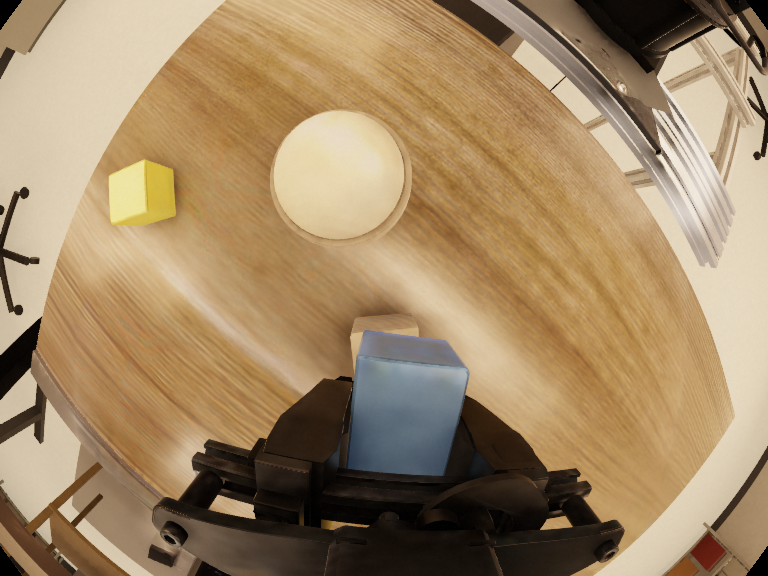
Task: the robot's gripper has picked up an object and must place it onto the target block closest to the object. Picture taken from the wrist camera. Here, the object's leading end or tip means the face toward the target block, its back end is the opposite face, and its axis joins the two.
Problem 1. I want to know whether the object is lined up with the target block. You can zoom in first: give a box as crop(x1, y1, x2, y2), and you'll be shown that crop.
crop(230, 256, 550, 576)
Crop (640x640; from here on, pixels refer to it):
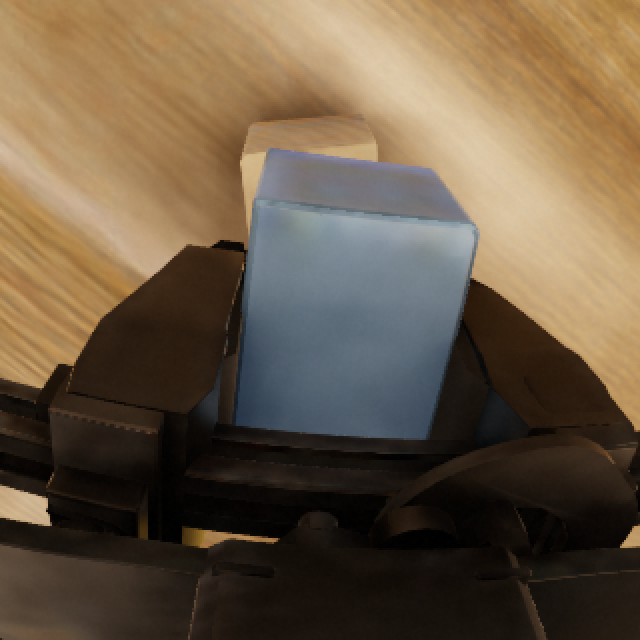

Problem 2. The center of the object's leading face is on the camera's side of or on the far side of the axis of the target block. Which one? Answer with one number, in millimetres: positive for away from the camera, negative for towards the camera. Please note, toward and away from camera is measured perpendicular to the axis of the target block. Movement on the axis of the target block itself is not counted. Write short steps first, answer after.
Leading end at (330, 312), target block at (317, 275)
Gap along the axis ≈ 26.2 mm
Pushed straight on, it lands at (324, 254)
Its miss has a component of 20.3 px towards the camera
Scale that way ≈ 3.96 px/mm
Offset = 20.3 / 3.96 = 5.1 mm
=> -5.1

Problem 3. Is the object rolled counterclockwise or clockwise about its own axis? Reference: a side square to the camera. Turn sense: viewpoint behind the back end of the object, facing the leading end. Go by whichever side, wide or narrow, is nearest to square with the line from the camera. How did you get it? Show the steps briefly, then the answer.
Across its leading end, its midline runs from (248, 303) to (410, 319)
Square to the camera, that would run from (248, 317) to (411, 305)
So it's rolled about 12° clockwise
=> Clockwise

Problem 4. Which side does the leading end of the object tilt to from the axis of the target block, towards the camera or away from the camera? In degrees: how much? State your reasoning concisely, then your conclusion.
If it were straight, the object would be seen about 30° from end-on
It's seen about 28° from end-on
Its back end leans 30 - 28 = 2° towards the camera, so its leading end points away from the camera
=> Away, 2°

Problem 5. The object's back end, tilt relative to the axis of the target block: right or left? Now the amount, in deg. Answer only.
Left, 1°

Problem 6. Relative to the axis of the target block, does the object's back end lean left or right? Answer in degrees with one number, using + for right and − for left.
-1

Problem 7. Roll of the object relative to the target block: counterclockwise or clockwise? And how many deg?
Clockwise, 11°

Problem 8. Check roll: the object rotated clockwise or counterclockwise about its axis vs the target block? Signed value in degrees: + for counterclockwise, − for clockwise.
-11
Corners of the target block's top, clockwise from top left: (238, 151), (378, 141), (386, 377), (264, 386)
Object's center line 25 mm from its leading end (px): (336, 387)
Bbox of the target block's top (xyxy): [238, 141, 386, 386]
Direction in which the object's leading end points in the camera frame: [0.00, -0.09, 1.00]
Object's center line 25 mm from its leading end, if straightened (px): (339, 392)
